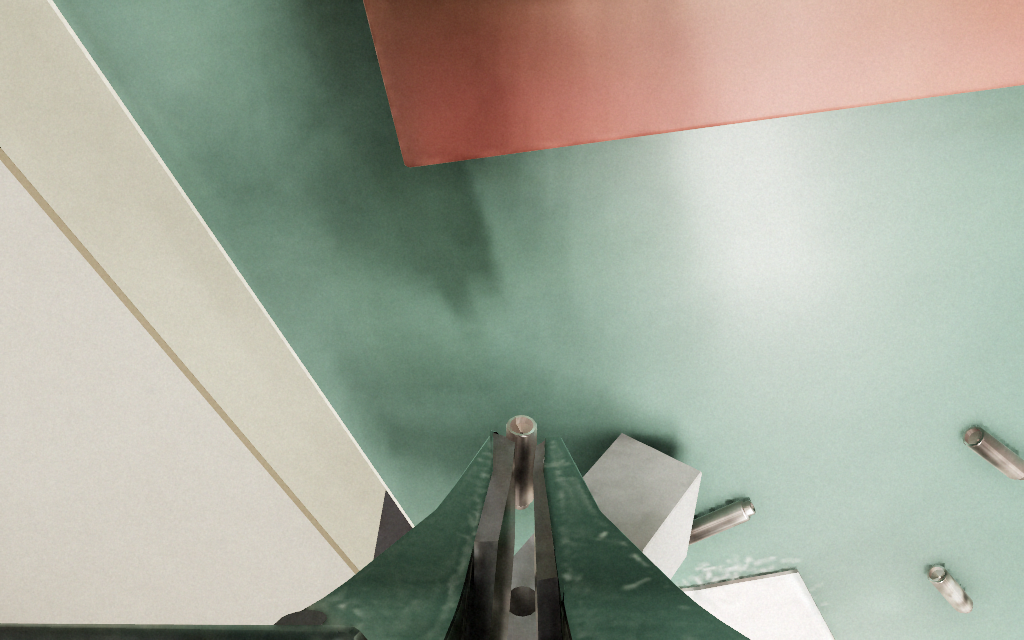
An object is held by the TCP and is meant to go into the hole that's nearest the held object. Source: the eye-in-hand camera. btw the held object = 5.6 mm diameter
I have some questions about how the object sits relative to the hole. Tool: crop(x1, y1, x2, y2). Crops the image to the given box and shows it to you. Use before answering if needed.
crop(370, 360, 650, 640)
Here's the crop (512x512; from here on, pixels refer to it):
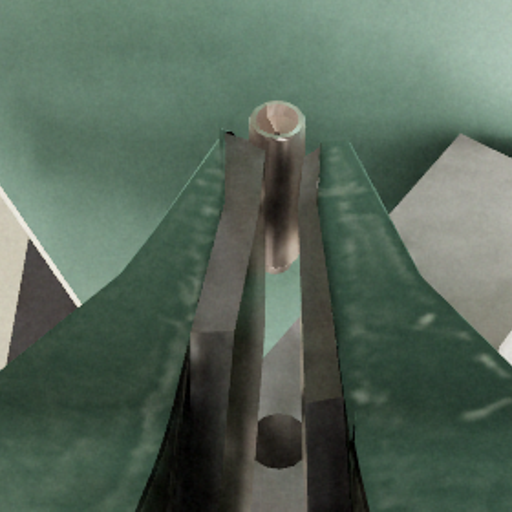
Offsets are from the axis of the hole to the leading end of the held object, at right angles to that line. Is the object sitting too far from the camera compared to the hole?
Yes
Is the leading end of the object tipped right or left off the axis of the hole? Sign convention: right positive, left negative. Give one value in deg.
-1
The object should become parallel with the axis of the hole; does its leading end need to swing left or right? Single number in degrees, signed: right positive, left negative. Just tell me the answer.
1
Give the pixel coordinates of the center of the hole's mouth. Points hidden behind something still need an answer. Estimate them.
(278, 440)
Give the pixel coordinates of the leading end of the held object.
(274, 261)
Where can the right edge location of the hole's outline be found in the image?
(310, 440)
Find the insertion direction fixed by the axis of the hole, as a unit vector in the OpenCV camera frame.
[0.02, 0.79, 0.61]
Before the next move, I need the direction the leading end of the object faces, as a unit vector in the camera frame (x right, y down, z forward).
[-0.01, 0.79, 0.61]
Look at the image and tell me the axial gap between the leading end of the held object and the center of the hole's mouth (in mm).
19 mm
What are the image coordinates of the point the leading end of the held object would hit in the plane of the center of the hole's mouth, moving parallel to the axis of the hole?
(276, 370)
